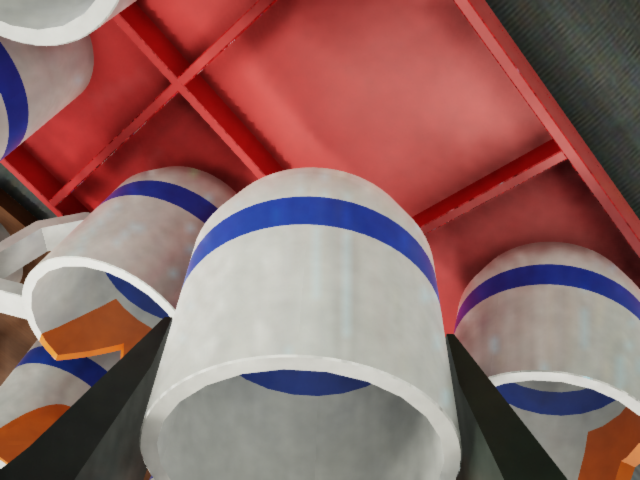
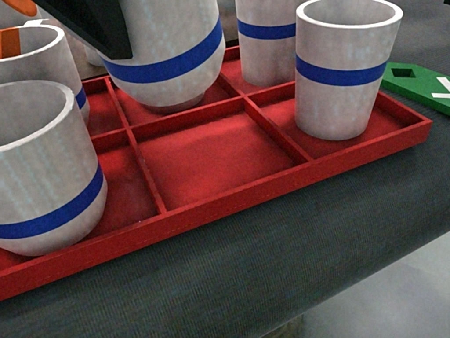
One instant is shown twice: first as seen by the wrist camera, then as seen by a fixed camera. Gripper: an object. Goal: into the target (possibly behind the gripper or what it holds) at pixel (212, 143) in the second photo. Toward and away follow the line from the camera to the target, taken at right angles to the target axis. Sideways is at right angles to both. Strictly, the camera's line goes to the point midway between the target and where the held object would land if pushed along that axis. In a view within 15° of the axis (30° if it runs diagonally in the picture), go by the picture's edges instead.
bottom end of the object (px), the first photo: (314, 250)
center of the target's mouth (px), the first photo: (361, 116)
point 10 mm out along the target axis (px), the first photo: (352, 132)
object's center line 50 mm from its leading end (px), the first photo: (302, 423)
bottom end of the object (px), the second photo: (173, 72)
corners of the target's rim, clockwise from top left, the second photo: (130, 128), (243, 97), (310, 161), (167, 212)
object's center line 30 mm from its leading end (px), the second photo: (152, 16)
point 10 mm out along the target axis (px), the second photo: (211, 128)
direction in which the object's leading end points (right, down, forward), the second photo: [0.18, 0.59, 0.79]
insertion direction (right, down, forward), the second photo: [0.06, 0.76, 0.65]
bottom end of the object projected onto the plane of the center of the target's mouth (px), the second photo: (183, 137)
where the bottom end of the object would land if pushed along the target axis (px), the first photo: (353, 172)
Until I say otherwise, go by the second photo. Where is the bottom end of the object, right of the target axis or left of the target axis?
left
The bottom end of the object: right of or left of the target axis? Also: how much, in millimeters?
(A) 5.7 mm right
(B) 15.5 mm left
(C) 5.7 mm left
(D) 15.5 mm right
B
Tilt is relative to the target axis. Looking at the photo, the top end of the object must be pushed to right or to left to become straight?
right
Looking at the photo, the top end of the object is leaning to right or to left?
left
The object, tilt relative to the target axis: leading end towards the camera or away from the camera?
away
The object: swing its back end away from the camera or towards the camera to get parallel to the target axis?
away
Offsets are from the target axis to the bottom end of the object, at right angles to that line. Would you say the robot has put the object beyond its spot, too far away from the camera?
Yes
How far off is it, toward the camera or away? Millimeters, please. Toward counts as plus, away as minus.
-9.5 mm
